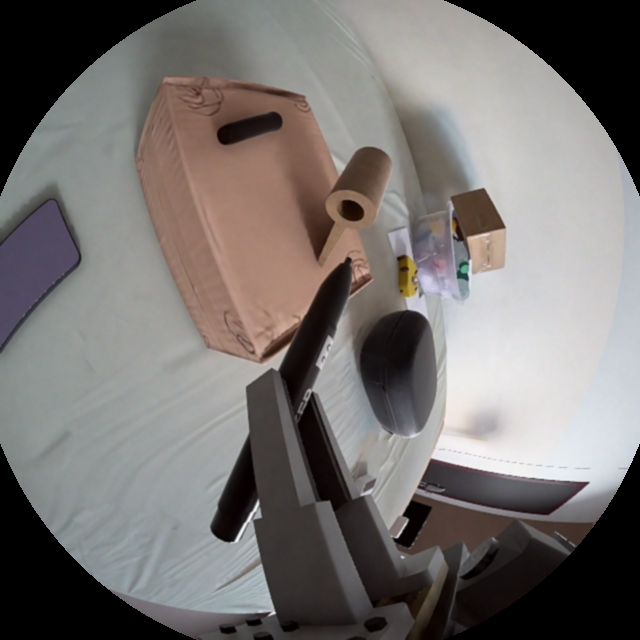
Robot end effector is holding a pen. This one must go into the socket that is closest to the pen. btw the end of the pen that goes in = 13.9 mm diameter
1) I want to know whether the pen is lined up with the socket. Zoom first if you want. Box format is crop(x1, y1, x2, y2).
crop(210, 180, 430, 400)
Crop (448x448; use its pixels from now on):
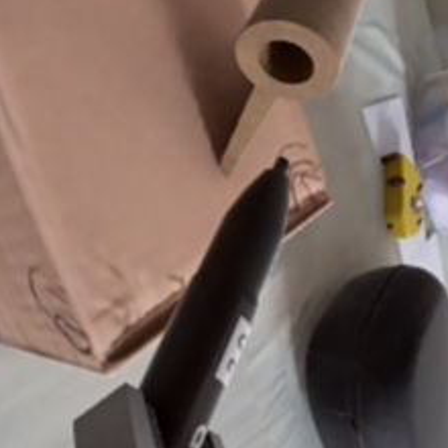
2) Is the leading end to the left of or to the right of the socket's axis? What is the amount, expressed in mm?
Right, 8.8 mm
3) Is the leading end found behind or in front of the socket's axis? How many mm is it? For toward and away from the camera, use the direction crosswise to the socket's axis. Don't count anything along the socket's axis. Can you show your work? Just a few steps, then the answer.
Leading end at (285, 157), socket at (285, 63)
Gap along the axis ≈ 23.1 mm
Pushed straight in, it lands at (310, 93)
Its miss has a component of 18.8 px away from the viewer
Scale that way ≈ 2.65 px/mm
Offset = 18.8 / 2.65 = 7.1 mm
So: Behind, 7.1 mm
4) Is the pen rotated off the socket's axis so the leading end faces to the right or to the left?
Right
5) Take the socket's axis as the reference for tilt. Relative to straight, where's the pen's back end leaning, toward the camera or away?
It's leaning toward the camera.
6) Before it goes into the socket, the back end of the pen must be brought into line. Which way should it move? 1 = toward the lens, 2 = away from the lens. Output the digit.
2
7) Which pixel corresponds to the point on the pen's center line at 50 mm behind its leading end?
(200, 346)
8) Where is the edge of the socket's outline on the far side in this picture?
(278, 81)
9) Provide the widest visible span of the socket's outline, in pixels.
59 px
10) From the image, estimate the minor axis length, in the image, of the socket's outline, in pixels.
41 px
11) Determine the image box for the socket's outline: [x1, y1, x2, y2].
[257, 40, 314, 84]
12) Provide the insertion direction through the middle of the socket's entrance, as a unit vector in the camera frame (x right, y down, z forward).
[0.35, -0.88, 0.33]
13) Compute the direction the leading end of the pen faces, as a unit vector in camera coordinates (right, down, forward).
[0.38, -0.85, 0.37]
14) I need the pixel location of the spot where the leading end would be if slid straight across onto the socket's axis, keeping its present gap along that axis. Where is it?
(257, 126)
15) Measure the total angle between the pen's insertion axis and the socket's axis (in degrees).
3°
